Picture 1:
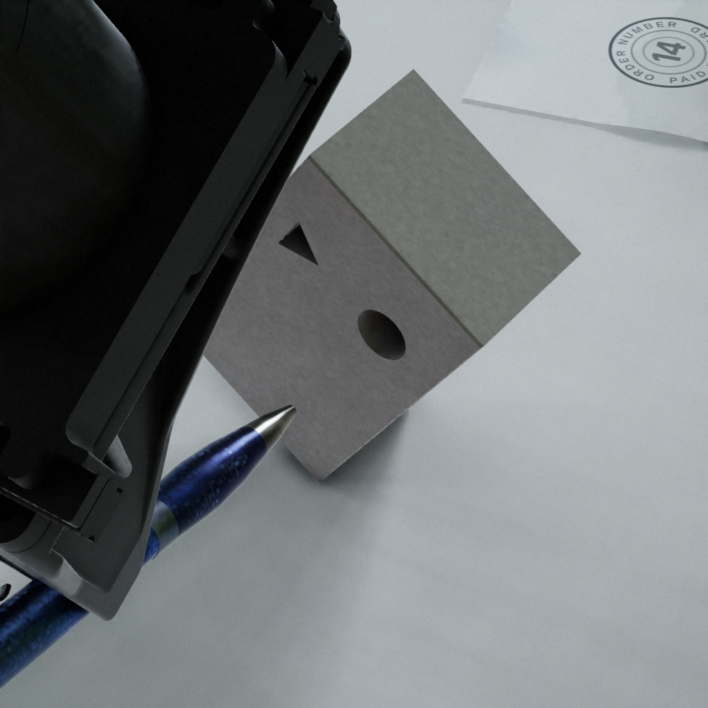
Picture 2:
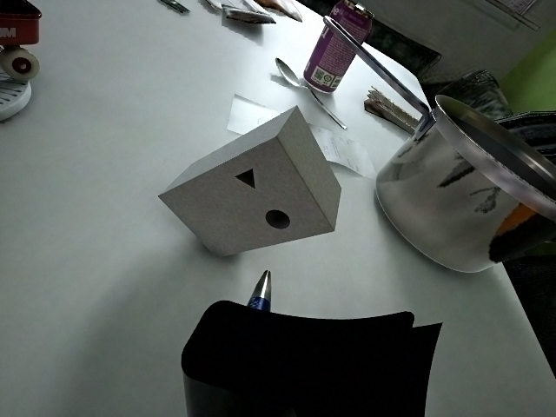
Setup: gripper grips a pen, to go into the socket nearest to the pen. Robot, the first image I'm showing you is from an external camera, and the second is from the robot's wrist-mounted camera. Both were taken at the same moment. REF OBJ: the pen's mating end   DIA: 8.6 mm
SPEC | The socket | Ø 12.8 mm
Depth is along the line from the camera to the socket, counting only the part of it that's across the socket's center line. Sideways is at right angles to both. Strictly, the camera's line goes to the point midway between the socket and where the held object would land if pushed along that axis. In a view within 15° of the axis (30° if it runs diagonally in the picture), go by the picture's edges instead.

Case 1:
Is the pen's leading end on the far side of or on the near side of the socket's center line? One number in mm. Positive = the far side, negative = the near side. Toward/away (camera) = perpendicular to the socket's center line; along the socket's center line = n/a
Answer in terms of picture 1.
-7.7

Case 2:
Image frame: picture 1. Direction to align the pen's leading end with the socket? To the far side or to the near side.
far side

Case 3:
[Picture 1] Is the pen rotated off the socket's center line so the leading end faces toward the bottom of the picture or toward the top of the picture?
down

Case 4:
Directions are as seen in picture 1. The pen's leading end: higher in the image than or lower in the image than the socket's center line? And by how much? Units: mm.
higher, 1.0 mm

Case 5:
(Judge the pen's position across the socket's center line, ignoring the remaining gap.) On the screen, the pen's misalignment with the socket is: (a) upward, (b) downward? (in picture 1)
(a) upward

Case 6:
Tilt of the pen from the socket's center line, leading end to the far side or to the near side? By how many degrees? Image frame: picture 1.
far side, 10.1°

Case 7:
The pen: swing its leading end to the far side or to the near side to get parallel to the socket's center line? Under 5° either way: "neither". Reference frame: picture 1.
near side
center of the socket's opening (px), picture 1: [381, 335]
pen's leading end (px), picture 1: [291, 410]
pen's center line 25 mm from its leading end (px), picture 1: [218, 469]
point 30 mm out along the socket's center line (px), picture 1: [293, 415]
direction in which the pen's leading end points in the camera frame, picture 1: [0.56, -0.45, 0.70]
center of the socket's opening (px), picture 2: [277, 219]
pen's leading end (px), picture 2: [267, 272]
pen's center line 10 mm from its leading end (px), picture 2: [262, 293]
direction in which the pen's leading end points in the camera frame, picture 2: [0.15, -0.54, 0.82]
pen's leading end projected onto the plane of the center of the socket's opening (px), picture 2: [289, 214]
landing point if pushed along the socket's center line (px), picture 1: [393, 317]

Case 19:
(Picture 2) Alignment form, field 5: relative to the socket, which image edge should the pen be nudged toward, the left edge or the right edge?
Left edge

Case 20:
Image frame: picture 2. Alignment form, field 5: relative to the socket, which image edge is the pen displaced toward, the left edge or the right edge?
Right edge
